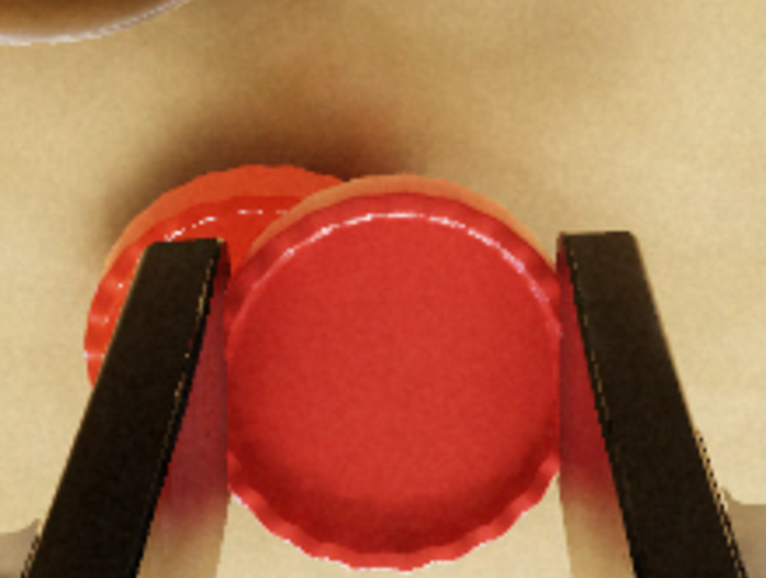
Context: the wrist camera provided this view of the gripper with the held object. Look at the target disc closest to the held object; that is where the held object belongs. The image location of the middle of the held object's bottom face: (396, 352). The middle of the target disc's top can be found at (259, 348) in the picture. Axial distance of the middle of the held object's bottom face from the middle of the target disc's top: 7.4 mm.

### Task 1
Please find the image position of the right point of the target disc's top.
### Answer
(431, 345)
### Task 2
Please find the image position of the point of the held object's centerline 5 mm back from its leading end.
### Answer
(395, 379)
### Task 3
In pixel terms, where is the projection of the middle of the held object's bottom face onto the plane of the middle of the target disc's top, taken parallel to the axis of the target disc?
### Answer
(393, 300)
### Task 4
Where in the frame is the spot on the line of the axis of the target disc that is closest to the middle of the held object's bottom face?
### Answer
(253, 404)
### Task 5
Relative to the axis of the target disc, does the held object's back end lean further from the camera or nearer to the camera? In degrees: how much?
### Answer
nearer, 13.1°
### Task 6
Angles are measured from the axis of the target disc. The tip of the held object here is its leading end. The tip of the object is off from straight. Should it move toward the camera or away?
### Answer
toward
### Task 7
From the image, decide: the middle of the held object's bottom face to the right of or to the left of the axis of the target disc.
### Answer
right
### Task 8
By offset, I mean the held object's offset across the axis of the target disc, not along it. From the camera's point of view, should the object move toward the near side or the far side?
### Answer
Toward the far side.
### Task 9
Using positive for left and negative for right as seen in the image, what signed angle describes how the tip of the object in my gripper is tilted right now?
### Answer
-3.8°
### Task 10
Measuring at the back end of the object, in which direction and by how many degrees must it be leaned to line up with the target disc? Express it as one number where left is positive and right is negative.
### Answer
-3.8°
